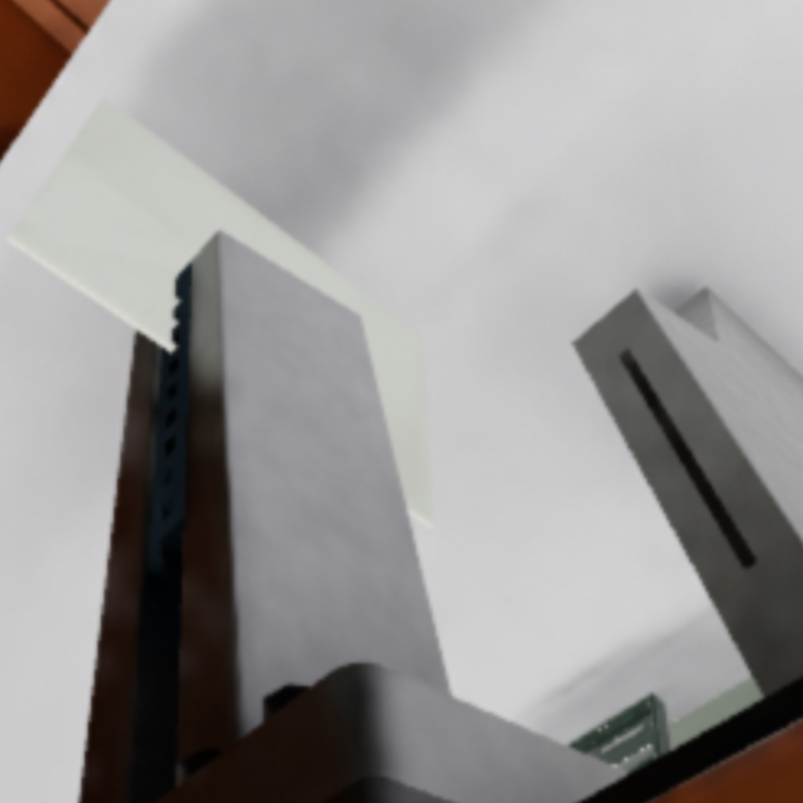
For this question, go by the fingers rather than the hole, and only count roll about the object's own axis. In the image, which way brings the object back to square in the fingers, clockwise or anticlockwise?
anticlockwise
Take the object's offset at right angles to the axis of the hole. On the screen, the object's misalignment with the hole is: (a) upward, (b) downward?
(b) downward
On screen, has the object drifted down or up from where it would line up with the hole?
Down
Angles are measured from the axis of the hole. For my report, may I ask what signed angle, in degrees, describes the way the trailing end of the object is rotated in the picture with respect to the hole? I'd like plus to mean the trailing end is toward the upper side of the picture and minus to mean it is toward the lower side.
+8°
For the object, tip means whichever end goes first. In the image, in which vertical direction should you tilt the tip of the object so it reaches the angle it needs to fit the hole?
Up
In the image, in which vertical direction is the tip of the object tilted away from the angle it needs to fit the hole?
Down
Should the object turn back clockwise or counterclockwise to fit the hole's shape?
counterclockwise
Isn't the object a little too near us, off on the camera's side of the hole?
No
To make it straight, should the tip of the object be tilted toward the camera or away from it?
The tip should be tilted 13° away from the camera.
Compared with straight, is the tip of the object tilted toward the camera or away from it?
The tip is tilted 13° toward the camera.
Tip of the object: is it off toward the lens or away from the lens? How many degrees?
Toward the lens, 13°
